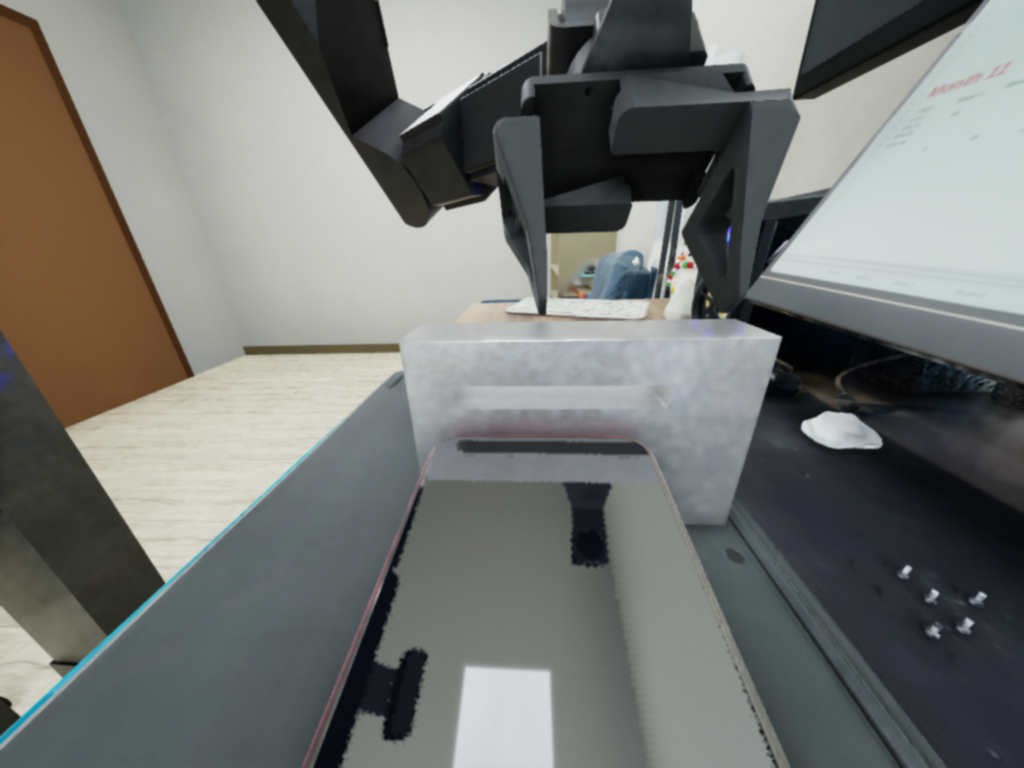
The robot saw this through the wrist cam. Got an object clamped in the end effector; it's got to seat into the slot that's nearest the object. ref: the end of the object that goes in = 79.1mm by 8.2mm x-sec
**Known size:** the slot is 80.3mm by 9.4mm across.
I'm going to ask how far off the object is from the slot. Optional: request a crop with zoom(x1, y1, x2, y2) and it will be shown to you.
zoom(260, 318, 710, 768)
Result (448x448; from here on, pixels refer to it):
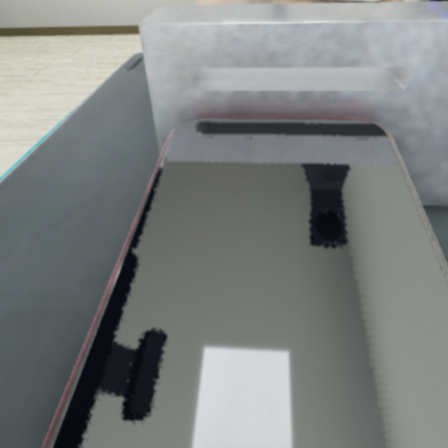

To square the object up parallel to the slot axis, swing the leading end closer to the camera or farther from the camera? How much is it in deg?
8° farther

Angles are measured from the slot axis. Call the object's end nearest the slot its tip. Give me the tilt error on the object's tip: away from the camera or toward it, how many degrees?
Toward the camera, 8°

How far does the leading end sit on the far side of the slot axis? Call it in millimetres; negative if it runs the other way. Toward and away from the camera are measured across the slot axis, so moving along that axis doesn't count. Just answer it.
+16

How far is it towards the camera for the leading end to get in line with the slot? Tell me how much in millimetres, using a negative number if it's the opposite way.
+16

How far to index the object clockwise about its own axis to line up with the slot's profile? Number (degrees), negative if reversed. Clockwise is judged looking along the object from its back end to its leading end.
0

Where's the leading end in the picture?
(277, 122)

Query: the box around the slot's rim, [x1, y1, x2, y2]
[187, 66, 411, 90]

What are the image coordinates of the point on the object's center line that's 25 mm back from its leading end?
(280, 174)

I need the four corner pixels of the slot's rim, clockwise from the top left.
(187, 68), (411, 66), (407, 90), (189, 90)

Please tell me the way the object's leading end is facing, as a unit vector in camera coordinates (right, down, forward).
[0.04, -0.51, 0.86]

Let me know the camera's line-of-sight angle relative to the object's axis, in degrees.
41

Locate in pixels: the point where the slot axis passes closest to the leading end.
(297, 82)

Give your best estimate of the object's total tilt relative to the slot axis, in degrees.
8
